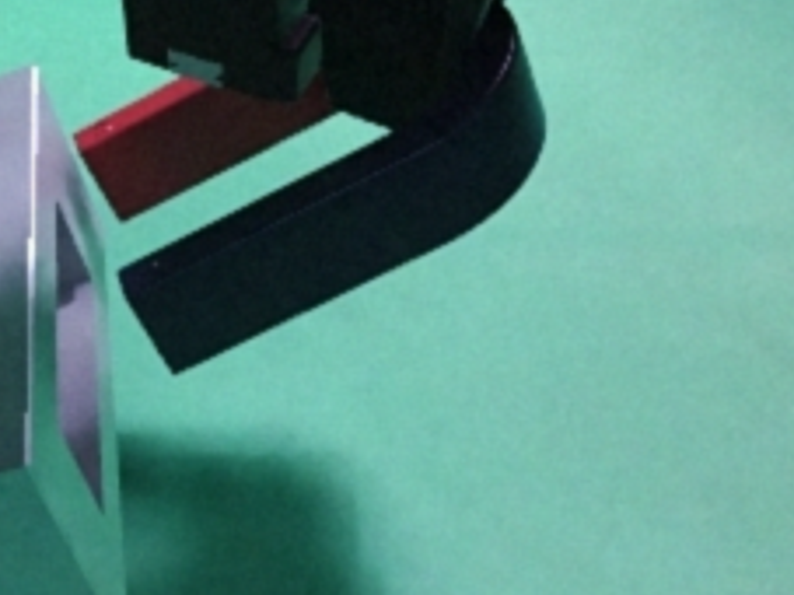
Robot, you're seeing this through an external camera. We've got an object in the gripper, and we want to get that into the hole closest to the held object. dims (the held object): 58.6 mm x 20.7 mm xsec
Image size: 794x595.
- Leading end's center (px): (116, 246)
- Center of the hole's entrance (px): (77, 343)
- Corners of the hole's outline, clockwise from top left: (55, 196), (92, 280), (104, 518), (57, 427)
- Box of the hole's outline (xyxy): [55, 196, 104, 518]
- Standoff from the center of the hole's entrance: 8 mm
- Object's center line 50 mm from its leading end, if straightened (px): (380, 170)
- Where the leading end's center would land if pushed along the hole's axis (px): (77, 257)
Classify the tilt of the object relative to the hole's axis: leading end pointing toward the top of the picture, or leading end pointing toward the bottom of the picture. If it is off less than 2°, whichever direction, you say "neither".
Down
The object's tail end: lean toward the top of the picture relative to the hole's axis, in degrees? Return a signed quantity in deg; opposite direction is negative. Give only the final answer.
11
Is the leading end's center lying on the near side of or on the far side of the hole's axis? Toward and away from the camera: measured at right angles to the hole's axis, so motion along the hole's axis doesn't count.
Far side
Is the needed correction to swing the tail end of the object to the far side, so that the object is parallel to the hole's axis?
No
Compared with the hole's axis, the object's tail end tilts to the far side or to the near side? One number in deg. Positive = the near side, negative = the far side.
-2
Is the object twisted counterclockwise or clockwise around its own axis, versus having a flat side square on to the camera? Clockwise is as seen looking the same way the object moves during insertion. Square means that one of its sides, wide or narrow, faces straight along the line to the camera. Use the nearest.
Counterclockwise
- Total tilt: 11°
